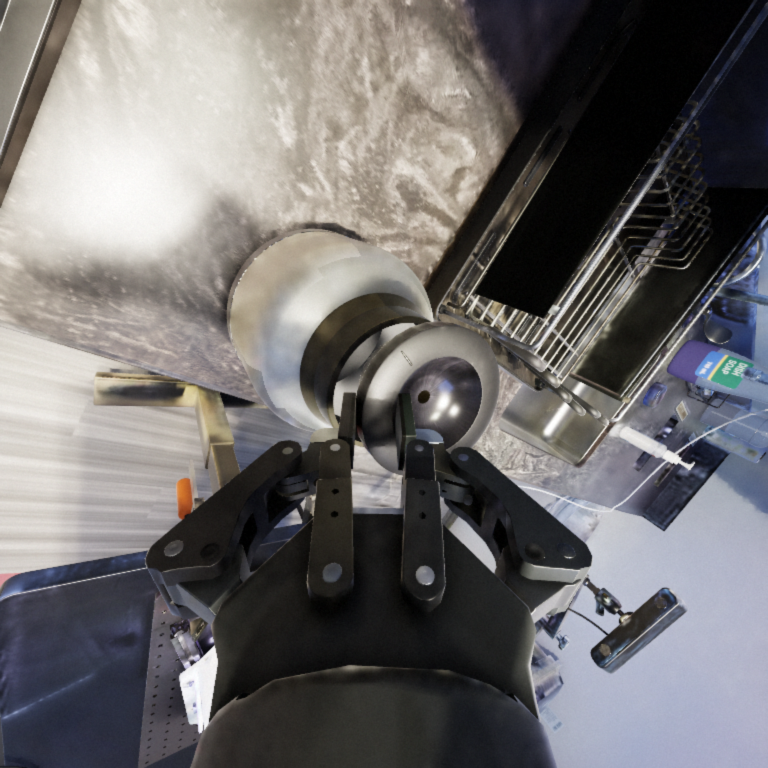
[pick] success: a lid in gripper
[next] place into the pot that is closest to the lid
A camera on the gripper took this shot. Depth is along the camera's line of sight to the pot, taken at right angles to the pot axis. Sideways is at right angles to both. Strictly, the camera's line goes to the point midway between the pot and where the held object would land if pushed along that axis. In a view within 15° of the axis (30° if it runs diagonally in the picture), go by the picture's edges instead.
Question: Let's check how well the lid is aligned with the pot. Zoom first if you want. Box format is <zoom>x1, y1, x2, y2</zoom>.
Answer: <zoom>290, 210, 540, 460</zoom>
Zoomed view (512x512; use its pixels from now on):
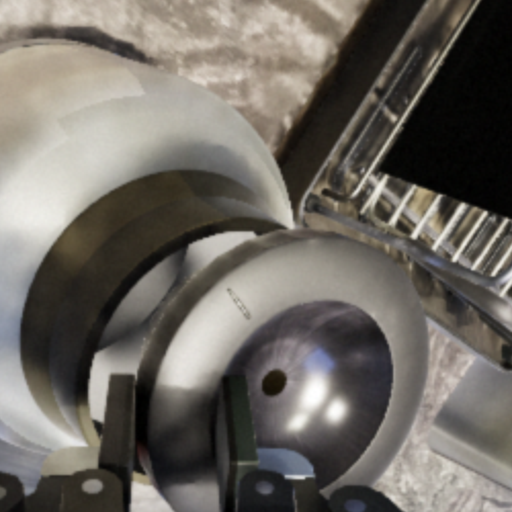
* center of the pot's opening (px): (217, 363)
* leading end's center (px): (232, 353)
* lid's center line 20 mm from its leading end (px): (264, 376)
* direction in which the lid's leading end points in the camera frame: [-0.44, -0.33, 0.84]
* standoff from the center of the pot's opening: 7.7 mm
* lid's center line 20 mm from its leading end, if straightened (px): (268, 383)
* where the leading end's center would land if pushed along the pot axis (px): (219, 343)
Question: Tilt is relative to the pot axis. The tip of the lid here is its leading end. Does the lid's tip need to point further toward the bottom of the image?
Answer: No
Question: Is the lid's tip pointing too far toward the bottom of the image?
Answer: Yes
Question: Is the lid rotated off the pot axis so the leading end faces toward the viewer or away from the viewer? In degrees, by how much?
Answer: 9.0 degrees away
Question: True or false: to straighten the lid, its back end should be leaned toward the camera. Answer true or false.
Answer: false
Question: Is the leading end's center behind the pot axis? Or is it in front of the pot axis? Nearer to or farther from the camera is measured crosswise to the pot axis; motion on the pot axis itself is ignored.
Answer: in front
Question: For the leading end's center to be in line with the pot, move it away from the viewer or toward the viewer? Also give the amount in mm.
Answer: 5.2 mm away
